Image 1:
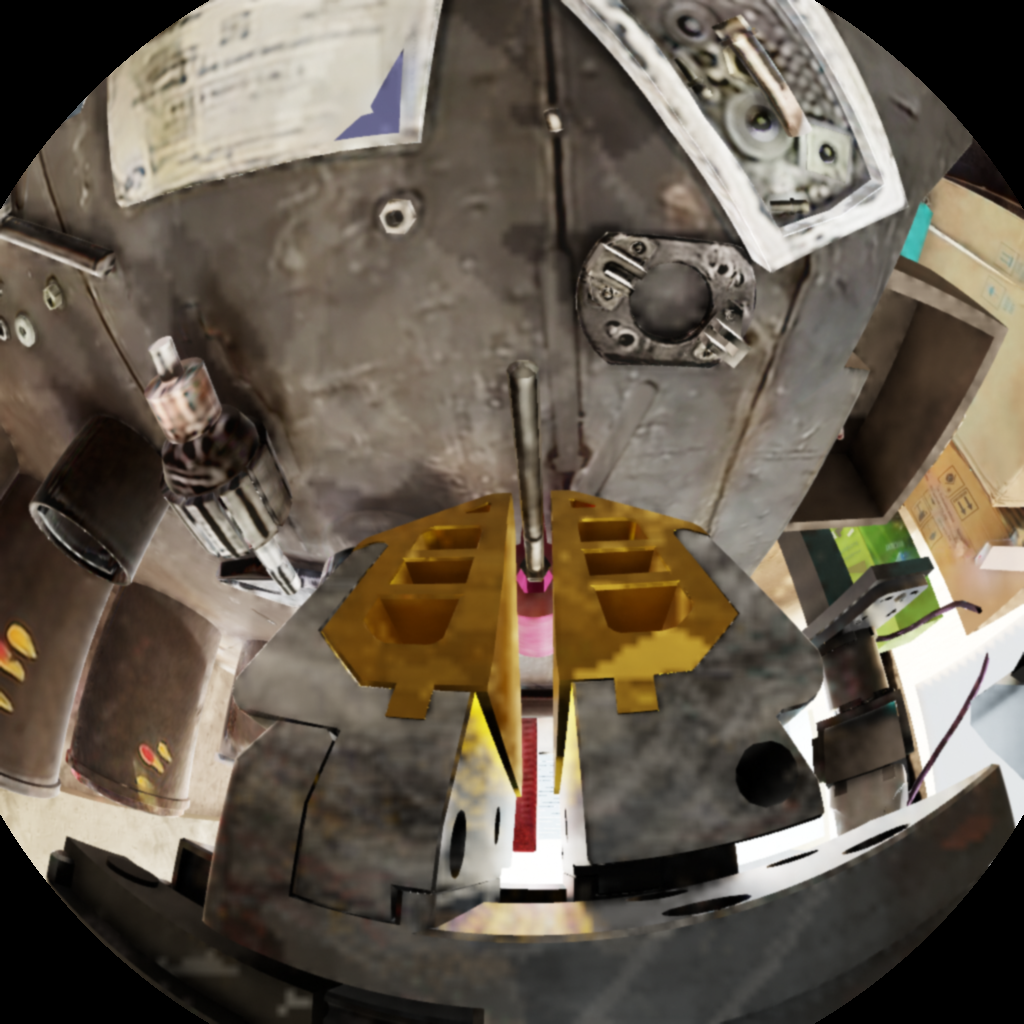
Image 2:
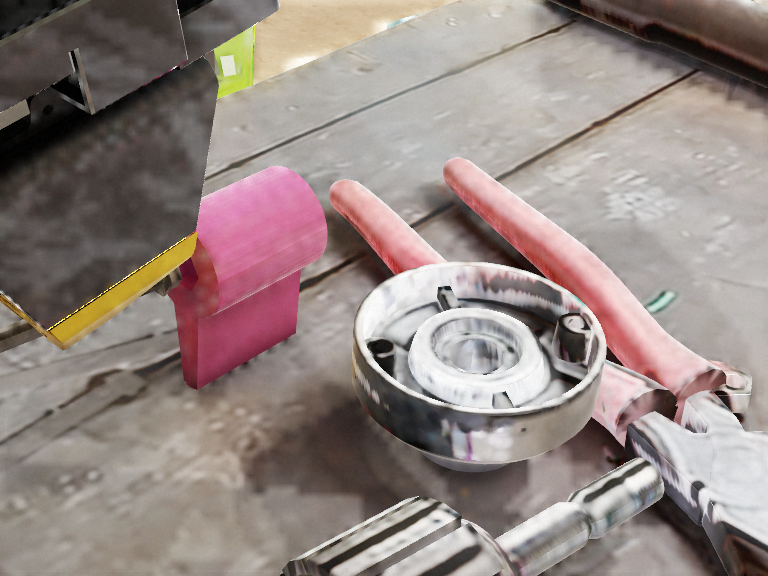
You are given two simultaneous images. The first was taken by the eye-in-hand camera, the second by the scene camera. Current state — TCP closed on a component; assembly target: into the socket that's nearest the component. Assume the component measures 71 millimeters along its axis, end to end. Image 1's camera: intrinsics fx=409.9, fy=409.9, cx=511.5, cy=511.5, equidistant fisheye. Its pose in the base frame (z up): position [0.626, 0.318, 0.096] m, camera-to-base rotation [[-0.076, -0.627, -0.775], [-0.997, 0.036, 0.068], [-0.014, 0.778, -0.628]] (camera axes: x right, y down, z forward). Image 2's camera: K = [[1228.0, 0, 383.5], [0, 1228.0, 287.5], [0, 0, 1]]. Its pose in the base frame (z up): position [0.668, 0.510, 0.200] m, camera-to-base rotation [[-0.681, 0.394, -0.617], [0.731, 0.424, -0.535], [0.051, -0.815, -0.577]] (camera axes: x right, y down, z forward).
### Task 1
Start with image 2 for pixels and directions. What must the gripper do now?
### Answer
Tilt the component's rear end 4° toward the bottom of the picture and 3° to the far side, pivoting on its leading end. Then slide it straight in.
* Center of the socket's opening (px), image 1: (534,577)
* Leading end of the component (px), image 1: (535,572)
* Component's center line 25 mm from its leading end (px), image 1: (532,526)
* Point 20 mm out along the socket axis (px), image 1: (531,538)
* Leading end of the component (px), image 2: (173,272)
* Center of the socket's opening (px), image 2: (182,268)
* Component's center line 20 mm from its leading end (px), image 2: (101,300)
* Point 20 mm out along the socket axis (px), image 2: (112,302)
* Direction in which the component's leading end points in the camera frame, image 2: [0.67, -0.32, 0.66]
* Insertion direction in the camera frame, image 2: [0.68, -0.39, 0.62]
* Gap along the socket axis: 2.5 mm
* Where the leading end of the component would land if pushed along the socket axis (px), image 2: (181,268)
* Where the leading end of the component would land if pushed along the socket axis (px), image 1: (535,576)
